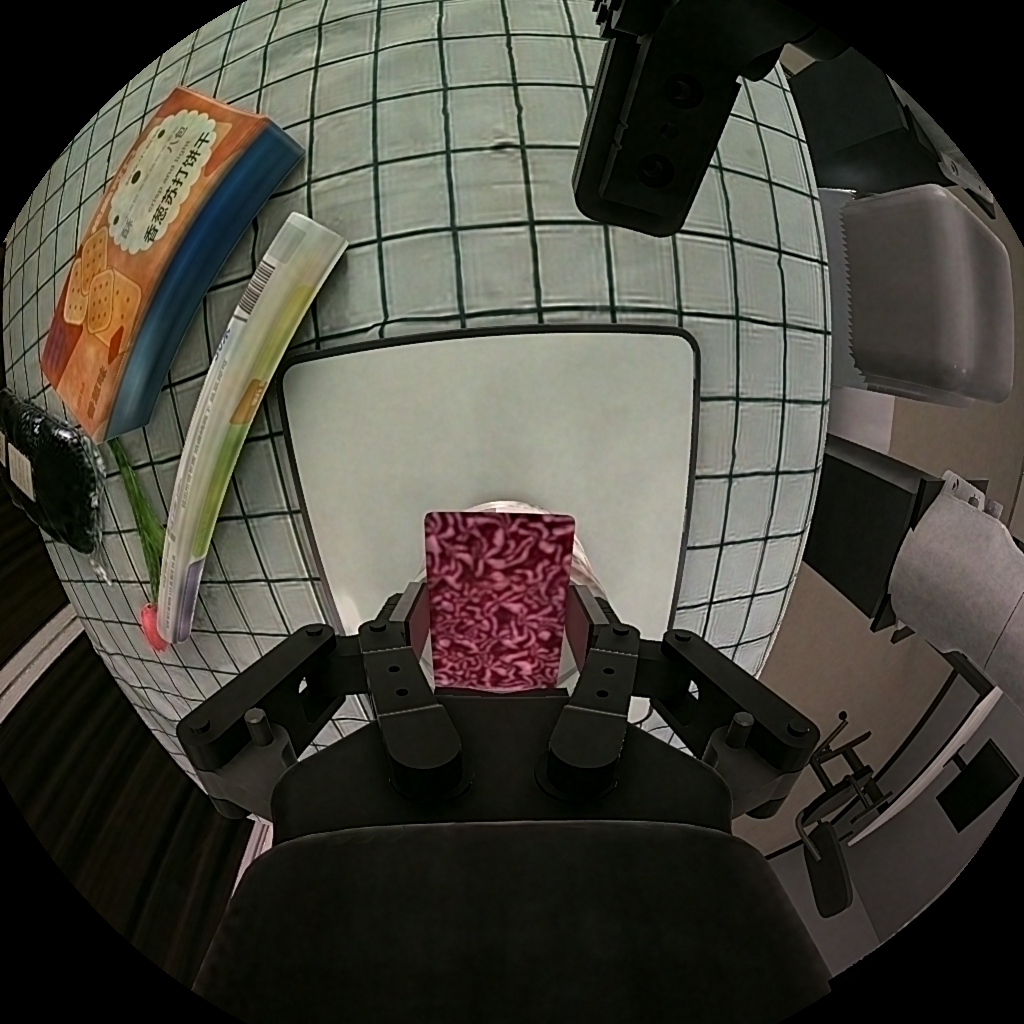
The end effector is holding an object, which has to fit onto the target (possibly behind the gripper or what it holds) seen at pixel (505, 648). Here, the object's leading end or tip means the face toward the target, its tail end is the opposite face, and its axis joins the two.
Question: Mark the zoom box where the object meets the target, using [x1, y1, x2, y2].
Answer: [260, 310, 790, 840]
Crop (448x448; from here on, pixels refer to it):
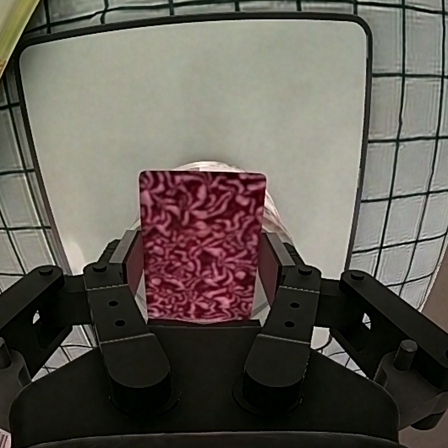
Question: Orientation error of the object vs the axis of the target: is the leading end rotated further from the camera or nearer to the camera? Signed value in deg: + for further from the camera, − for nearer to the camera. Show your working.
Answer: If it were straight, the object would be seen about 37° from end-on
It's seen about 32° from end-on
Its tail end leans 37 - 32 = 5° nearer to the camera, so its leading end points further from the camera
=> +5
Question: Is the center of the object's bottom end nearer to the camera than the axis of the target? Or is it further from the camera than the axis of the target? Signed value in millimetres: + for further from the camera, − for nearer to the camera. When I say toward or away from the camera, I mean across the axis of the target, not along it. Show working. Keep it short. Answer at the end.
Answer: Leading end at (199, 255), target at (207, 286)
Gap along the axis ≈ 4.4 mm
Pushed straight on, it lands at (199, 250)
Its miss has a component of 36.1 px nearer to the camera
Scale that way ≈ 1.48 px/mm
Offset = 36.1 / 1.48 = 24.4 mm
=> -24.4
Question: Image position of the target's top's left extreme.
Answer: (113, 286)
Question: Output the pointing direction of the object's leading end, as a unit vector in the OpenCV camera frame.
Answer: [-0.04, -0.30, 0.95]
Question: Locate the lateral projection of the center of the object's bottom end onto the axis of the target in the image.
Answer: (207, 291)
